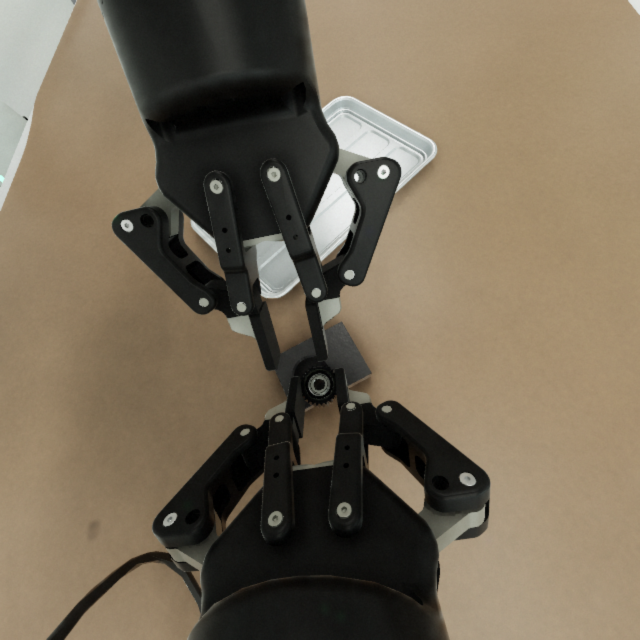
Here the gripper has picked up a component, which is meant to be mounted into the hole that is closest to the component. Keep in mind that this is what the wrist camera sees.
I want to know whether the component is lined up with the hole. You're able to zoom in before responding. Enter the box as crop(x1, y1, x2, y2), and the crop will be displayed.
crop(220, 310, 360, 450)
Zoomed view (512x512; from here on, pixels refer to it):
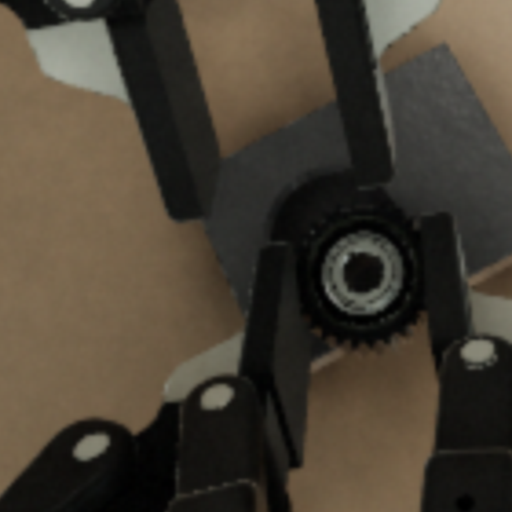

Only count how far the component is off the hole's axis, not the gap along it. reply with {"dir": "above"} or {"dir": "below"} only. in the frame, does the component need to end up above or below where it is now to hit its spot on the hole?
{"dir": "above"}

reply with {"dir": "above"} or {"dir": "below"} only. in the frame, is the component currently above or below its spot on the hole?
{"dir": "below"}

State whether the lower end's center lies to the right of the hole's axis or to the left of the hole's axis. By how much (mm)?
Right, 10.1 mm

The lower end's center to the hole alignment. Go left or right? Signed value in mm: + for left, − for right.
10.1

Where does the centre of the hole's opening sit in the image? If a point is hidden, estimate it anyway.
[332, 233]

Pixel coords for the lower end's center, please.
[371, 284]

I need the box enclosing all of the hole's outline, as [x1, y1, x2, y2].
[263, 165, 401, 305]

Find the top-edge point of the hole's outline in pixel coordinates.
[332, 165]

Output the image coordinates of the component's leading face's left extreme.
[301, 285]

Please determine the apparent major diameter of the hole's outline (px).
141 px

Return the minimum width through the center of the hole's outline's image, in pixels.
136 px

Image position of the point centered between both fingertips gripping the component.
[365, 269]

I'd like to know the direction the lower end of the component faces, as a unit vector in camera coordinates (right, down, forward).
[0.15, 0.41, 0.90]

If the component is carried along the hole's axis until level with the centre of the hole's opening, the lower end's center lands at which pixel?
[378, 291]

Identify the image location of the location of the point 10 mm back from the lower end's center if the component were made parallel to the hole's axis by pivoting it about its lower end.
[365, 278]
